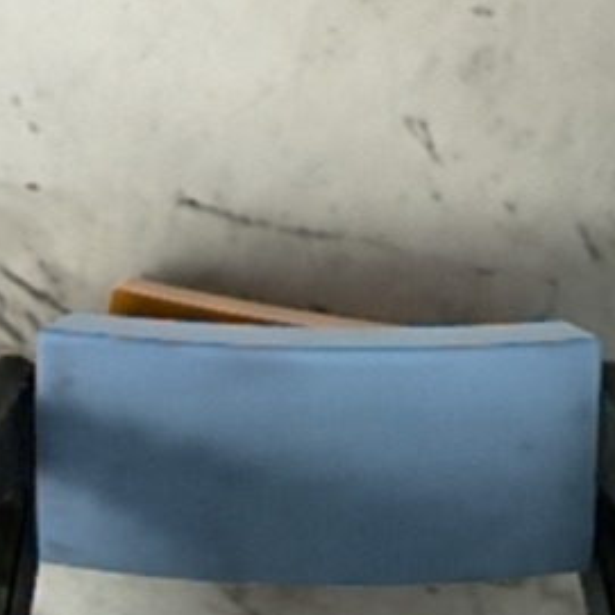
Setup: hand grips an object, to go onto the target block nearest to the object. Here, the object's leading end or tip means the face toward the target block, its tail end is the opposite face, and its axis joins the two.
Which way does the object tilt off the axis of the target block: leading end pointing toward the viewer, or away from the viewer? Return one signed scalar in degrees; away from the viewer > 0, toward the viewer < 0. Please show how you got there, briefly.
Leading end at (316, 437)
10 mm back along its center line: (317, 461)
If it were straight, that would be at (323, 462)
The difference has a component of 2.0 px toward the viewer
At about 8.19 px/mm, that's 2.0 / 8.19 = 0.2 mm
Its tail end leans asin(0.2 / 10) = 1° that way, so its leading end points away from the viewer
Final answer: 1

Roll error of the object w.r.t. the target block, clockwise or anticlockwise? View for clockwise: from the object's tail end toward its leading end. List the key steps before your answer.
Across its leading end, its midline runs from (69, 419) to (564, 428)
Matched to the target block, that would run from (72, 384) to (559, 462)
So it's rolled about 9° anticlockwise
Final answer: anticlockwise

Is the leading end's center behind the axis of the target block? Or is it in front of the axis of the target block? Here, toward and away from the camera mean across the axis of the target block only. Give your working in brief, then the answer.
Leading end at (316, 437), target block at (315, 432)
Gap along the axis ≈ 7.8 mm
Pushed straight on, it lands at (312, 420)
Its miss has a component of 11.9 px toward the viewer
Scale that way ≈ 7.1 px/mm
Offset = 11.9 / 7.1 = 1.7 mm
Final answer: in front

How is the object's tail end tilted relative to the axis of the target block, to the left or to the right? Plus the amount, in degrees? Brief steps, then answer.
Leading end at (316, 437)
10 mm back along its center line: (317, 461)
If it were straight, that would be at (323, 462)
The difference has a component of 5.8 px to the left
At about 9.23 px/mm, that's 5.8 / 9.23 = 0.6 mm
Its tail end leans asin(0.6 / 10) = 3° that way, so its leading end points to the right
Final answer: 3° left
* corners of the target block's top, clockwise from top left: (110, 285), (550, 352), (510, 547), (74, 486)
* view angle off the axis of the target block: 17°
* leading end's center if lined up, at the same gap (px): (319, 449)
